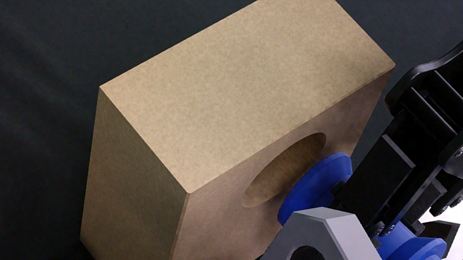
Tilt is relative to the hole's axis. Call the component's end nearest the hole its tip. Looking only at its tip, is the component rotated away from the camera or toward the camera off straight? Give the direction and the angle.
Away from the camera, 2°
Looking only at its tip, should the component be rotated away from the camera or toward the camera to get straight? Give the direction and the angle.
Toward the camera, 2°
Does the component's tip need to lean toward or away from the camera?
It needs to lean toward the camera.
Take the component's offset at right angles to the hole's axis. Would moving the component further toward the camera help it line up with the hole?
Yes
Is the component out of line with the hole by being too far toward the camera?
No
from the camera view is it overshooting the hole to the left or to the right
to the right
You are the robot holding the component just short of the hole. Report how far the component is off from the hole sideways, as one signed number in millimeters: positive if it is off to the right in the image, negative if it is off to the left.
+3 mm
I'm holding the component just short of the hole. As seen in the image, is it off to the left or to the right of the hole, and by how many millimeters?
To the right, 3 mm
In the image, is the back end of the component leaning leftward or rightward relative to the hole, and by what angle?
Rightward, 5°
